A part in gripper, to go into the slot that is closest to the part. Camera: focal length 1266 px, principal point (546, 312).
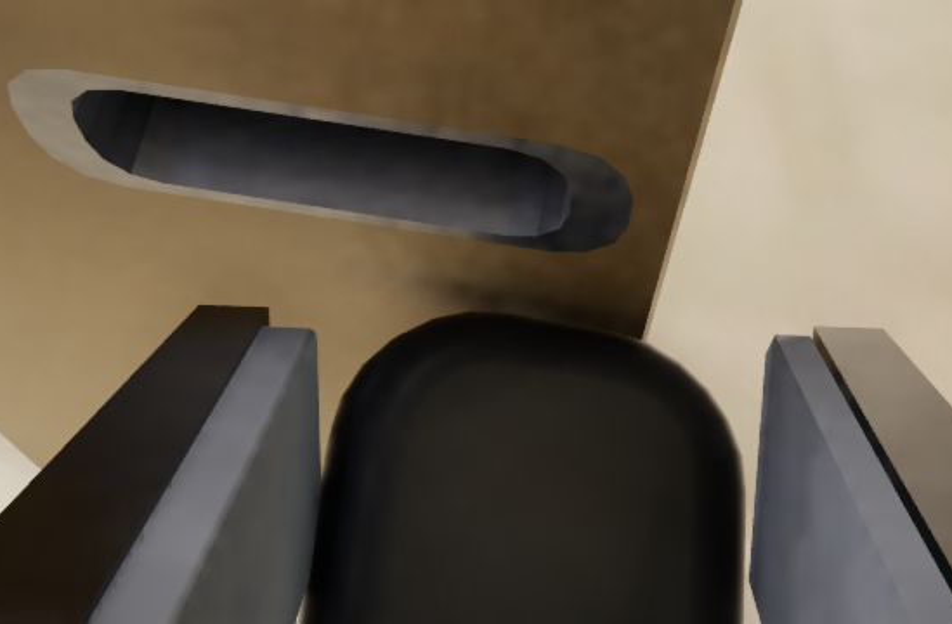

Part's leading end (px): (552, 331)
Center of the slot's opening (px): (323, 167)
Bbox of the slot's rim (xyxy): [73, 89, 569, 235]
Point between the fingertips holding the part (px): (537, 442)
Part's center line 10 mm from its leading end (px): (538, 474)
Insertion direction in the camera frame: [0.15, -0.90, 0.41]
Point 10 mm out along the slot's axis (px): (281, 329)
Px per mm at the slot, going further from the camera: 8.8
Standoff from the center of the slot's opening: 0.6 mm
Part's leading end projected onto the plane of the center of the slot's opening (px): (553, 323)
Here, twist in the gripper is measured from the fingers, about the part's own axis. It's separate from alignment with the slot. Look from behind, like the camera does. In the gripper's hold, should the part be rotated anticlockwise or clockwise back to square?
It should be rotated anticlockwise by 12 degrees.
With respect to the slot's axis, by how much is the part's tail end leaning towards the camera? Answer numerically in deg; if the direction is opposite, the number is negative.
+1
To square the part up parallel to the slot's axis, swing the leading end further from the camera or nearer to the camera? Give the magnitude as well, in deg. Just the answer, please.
1° nearer
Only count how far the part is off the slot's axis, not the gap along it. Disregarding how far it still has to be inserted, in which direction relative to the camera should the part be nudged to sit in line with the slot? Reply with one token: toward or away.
toward
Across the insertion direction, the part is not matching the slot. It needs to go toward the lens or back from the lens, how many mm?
Toward the lens, 14.8 mm.
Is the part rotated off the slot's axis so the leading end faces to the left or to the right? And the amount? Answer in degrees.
3° left
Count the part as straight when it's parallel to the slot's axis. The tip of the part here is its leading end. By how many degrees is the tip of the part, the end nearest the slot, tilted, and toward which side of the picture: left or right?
3° to the left
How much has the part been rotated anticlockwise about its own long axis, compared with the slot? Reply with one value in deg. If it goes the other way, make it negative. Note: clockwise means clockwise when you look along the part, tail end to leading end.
-11
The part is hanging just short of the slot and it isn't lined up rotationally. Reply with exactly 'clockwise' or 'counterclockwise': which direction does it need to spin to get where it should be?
counterclockwise
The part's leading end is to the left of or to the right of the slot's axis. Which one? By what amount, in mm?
15.6 mm right
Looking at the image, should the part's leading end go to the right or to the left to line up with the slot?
Left
